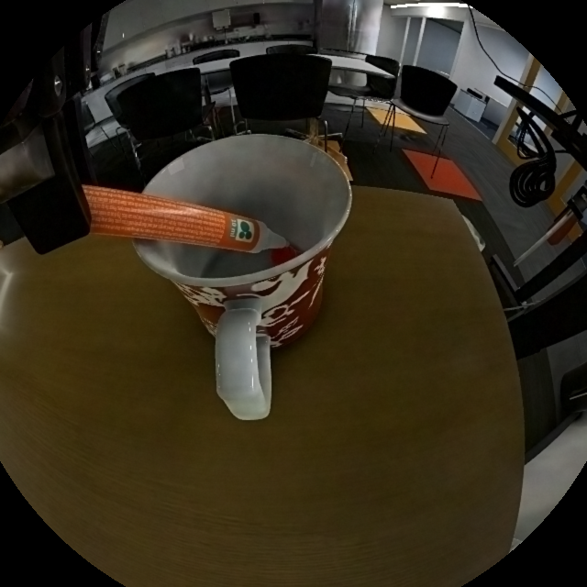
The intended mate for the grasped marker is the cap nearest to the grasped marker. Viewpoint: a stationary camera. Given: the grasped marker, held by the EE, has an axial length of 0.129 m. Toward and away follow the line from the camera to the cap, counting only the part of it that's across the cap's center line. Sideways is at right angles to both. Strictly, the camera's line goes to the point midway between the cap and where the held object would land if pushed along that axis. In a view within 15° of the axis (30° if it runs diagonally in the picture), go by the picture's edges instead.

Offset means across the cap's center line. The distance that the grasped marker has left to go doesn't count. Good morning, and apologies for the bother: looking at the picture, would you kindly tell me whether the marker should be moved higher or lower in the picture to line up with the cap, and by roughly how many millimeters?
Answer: Lower, by 7 mm

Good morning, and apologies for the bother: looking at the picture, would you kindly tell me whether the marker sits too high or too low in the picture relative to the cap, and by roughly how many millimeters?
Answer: Too high, by 7 mm

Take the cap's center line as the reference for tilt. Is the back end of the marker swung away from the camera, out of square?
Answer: Yes

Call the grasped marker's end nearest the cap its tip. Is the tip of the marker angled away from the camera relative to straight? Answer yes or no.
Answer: no

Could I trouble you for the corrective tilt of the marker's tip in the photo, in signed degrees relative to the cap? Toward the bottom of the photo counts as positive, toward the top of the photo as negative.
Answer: +5°

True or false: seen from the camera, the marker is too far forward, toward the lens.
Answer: True
